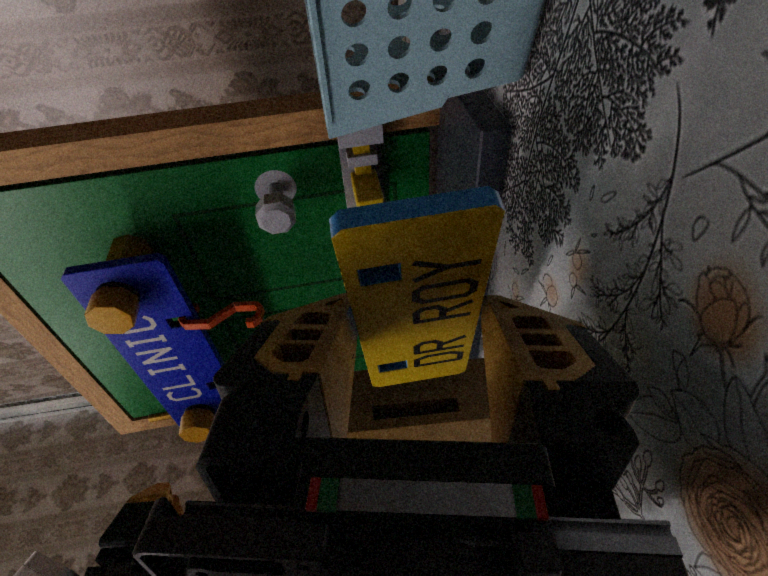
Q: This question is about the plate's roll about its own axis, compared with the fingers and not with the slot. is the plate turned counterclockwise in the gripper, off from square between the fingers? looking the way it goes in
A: yes
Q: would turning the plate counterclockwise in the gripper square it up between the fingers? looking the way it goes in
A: no
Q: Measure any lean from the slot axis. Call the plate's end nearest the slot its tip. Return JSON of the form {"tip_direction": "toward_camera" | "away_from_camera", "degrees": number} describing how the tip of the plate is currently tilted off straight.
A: {"tip_direction": "away_from_camera", "degrees": 12}
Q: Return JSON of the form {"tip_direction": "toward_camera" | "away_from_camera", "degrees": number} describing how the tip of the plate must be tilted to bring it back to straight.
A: {"tip_direction": "toward_camera", "degrees": 12}
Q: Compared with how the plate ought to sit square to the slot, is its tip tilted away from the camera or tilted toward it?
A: Away from the camera
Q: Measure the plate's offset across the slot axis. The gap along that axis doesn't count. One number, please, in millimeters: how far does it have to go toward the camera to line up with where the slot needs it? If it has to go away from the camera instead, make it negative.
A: +2 mm
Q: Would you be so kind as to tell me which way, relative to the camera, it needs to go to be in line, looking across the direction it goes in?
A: Toward the camera
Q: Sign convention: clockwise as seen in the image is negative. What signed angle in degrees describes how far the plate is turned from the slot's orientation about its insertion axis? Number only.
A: 3
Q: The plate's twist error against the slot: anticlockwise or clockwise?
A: The twist error is anticlockwise.
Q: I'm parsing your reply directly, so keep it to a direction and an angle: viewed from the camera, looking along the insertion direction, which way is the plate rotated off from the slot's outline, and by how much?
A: counterclockwise 3°
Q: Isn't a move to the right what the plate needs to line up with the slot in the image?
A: No
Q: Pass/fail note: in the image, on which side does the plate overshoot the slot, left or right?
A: Right
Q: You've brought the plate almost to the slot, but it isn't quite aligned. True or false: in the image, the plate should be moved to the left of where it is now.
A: True
